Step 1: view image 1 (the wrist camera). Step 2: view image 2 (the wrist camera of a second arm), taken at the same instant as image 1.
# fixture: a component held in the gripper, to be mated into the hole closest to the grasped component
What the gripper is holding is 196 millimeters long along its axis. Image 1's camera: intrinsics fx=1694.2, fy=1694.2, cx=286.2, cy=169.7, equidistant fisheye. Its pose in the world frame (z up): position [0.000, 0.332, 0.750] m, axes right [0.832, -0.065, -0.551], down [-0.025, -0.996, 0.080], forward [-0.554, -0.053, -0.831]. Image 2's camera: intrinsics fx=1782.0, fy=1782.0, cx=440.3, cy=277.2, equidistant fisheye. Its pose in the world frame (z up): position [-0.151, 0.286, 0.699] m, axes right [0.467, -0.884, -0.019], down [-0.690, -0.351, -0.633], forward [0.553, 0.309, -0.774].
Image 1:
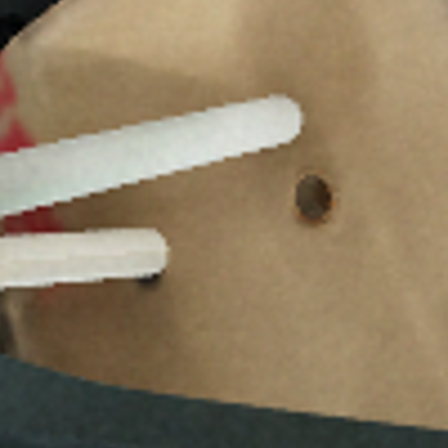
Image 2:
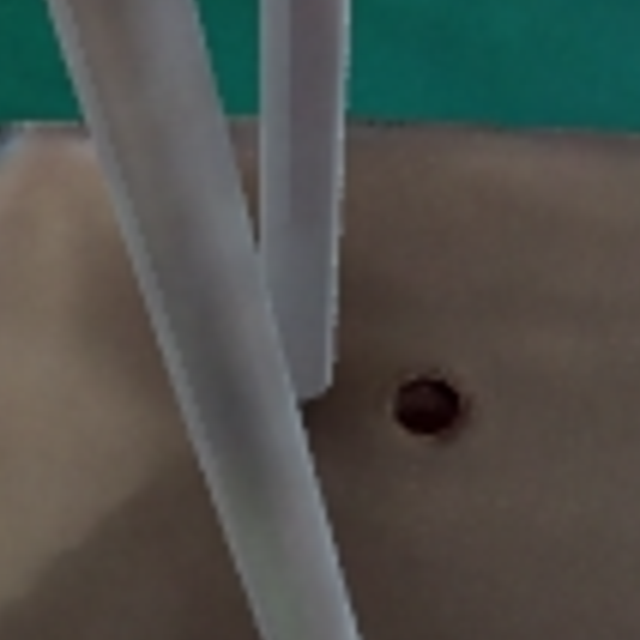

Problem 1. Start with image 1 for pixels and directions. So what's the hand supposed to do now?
Tilt the component's back end 4° toward the top of the picture and 5° away from the viewer, pivoting on its leading end. Move the component 8 mm toward the bottom of the picture and 2 mm toward the viewer. Then guide it straight in.
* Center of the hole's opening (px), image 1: (313, 197)
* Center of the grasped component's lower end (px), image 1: (284, 118)
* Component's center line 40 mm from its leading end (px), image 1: (54, 172)
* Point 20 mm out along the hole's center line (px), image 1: (196, 217)
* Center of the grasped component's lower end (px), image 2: (296, 380)
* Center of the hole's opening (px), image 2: (425, 405)
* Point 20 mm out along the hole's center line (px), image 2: (416, 198)
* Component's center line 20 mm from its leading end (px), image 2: (301, 158)
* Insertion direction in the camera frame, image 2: [0.02, 0.63, 0.77]
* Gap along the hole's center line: 1 mm
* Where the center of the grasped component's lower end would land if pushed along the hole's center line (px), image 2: (296, 386)
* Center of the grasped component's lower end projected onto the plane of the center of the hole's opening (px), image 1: (287, 117)
